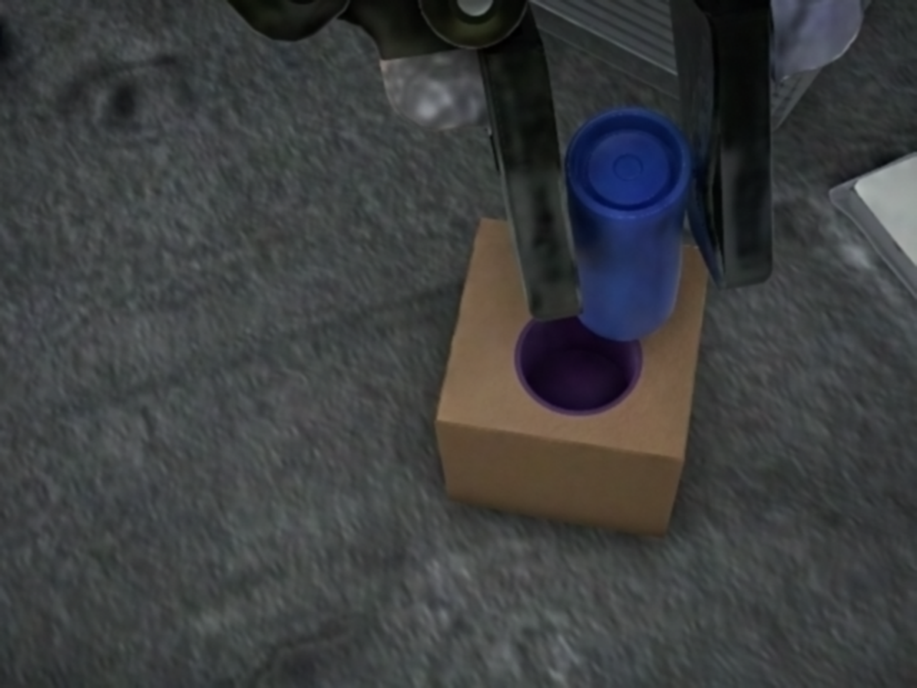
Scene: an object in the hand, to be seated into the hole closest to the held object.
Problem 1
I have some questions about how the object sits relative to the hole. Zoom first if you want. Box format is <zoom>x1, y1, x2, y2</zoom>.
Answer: <zoom>390, 90, 870, 570</zoom>
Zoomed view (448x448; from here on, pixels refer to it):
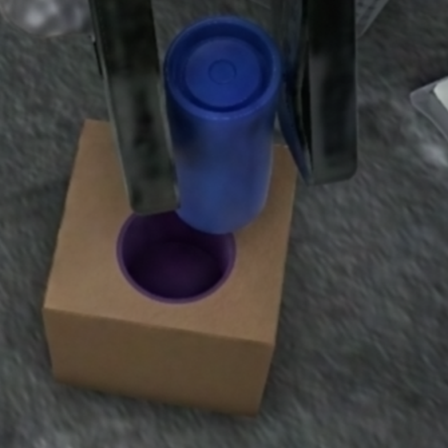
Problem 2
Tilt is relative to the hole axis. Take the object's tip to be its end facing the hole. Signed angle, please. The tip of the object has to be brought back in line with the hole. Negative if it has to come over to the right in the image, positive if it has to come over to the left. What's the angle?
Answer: 2°
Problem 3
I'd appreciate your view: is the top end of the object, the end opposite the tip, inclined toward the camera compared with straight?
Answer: Yes
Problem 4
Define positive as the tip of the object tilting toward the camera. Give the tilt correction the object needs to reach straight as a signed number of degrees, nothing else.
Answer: 8
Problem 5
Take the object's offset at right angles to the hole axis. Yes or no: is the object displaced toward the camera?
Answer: No
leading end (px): [218, 187]
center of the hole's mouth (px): [176, 249]
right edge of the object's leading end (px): [267, 191]
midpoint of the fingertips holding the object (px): [227, 158]
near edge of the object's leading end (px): [214, 234]
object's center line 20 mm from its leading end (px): [219, 140]
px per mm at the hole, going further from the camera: 5.0
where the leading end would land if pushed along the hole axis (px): [213, 226]
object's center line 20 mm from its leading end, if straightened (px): [224, 125]
